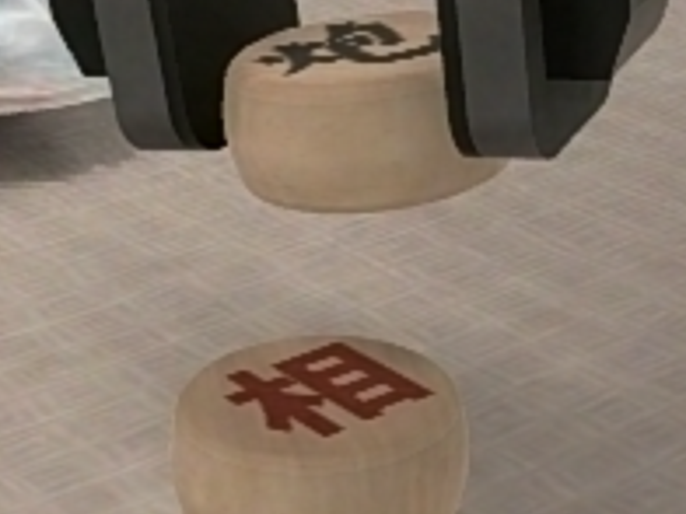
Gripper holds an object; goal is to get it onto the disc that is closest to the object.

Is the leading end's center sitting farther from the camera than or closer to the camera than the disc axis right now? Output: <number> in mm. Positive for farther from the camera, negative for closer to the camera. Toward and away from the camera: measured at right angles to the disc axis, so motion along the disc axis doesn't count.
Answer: 11.9
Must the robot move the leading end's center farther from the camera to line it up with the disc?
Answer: No
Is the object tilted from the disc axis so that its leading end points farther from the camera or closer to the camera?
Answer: Closer
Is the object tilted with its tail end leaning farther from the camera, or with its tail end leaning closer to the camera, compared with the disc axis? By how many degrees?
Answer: Farther, 2°
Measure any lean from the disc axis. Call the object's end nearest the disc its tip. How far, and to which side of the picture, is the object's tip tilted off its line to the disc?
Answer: 5° to the right
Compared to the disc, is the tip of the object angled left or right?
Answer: Right.
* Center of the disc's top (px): x=317, y=389
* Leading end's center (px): x=380, y=169
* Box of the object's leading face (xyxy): [241, 124, 519, 220]
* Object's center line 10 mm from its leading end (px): x=365, y=54
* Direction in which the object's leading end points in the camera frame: [0.11, 0.92, 0.39]
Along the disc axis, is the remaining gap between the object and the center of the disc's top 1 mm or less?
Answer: No
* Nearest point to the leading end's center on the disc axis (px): x=311, y=224
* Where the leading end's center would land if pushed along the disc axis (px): x=383, y=325
